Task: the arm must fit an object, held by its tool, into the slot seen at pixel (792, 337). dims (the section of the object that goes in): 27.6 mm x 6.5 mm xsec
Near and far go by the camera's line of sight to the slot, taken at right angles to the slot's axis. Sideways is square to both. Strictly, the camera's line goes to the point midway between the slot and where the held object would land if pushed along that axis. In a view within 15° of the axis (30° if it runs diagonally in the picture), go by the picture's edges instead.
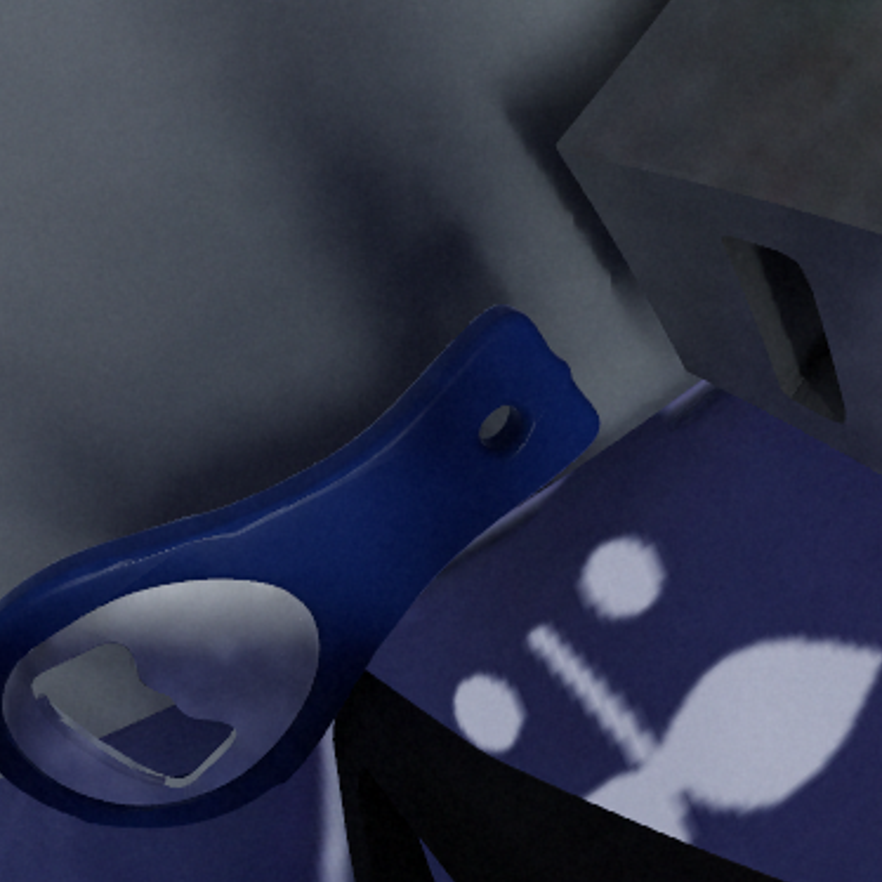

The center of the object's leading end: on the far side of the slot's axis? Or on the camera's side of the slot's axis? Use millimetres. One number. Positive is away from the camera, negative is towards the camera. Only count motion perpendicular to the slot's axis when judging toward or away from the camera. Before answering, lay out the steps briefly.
Leading end at (561, 359), slot at (792, 337)
Gap along the axis ≈ 21.4 mm
Pushed straight in, it lands at (660, 233)
Its miss has a component of 3.9 px away from the camera
Scale that way ≈ 3.28 px/mm
Offset = 3.9 / 3.28 = 1.2 mm
Final answer: +1.2

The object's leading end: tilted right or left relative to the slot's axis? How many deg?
7 degrees right

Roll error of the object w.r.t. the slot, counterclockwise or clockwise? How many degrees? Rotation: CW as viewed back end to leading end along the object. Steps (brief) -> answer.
Across its leading end, its midline runs from (517, 298) to (600, 414)
Matched to the slot, that would run from (525, 303) to (592, 408)
So it's rolled about 11° counterclockwise
Final answer: 11 degrees counterclockwise

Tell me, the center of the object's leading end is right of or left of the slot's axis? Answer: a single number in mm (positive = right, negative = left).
-21.6

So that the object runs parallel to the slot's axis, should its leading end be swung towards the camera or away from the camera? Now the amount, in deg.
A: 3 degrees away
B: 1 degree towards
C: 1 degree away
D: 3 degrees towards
A
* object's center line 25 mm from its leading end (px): (411, 497)
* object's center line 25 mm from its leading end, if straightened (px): (425, 513)
